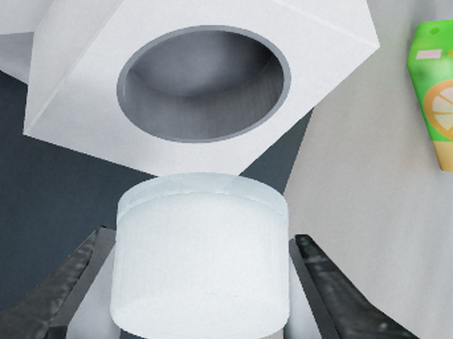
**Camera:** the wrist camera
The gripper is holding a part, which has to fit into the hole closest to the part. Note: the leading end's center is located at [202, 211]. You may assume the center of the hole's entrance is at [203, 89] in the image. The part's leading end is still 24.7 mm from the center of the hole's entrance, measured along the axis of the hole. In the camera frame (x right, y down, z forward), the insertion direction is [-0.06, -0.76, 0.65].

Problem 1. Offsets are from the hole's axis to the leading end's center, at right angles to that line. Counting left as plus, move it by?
-2.3 mm
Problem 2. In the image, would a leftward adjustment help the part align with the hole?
No
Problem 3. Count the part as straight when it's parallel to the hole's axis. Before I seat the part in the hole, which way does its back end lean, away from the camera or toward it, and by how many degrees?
Away from the camera, by 8 degrees.
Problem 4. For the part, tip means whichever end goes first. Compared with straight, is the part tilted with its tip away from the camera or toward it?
It's tilted with its tip toward the camera.
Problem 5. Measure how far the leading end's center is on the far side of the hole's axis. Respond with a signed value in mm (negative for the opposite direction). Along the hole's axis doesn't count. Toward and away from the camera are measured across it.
6.5
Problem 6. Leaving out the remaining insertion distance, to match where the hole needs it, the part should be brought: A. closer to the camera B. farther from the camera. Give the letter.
A
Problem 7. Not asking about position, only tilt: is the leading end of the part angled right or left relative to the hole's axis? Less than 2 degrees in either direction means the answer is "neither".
Right
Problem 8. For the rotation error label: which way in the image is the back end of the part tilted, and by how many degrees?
Left, 5°
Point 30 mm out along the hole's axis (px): [215, 216]
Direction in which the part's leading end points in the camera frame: [0.03, -0.85, 0.53]
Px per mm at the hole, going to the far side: 3.3
